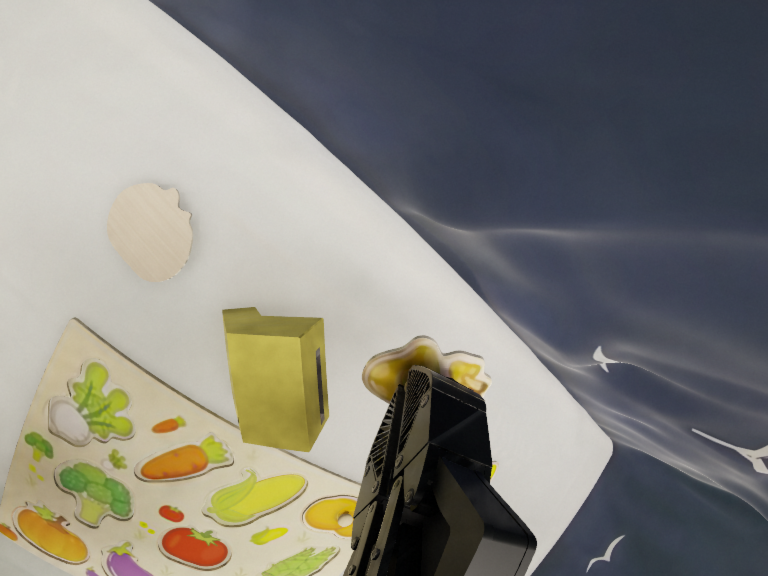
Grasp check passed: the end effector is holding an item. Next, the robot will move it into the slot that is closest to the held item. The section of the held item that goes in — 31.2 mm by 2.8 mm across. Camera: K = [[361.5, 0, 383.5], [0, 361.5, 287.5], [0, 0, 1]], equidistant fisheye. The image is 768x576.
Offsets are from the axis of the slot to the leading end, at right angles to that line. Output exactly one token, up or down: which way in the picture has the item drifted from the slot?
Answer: up
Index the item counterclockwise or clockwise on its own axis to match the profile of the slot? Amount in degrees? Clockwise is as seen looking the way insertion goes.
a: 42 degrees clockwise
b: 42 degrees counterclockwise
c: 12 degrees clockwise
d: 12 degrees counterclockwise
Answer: c
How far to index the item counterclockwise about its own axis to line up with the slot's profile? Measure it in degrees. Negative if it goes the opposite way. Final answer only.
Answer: -12
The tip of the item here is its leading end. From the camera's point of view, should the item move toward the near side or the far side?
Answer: Toward the near side.
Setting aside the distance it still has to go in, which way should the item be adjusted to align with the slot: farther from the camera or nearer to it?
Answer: Nearer
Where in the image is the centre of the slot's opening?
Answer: [320, 387]
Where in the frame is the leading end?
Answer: [362, 376]
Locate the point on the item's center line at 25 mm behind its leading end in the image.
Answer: [409, 378]
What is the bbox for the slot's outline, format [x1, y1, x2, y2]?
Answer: [316, 353, 323, 419]
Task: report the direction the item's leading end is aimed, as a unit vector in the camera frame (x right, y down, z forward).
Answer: [-0.99, 0.00, 0.16]
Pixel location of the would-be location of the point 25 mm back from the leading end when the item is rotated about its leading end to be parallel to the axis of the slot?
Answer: [409, 378]
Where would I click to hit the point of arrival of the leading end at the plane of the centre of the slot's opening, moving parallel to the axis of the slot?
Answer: [325, 374]
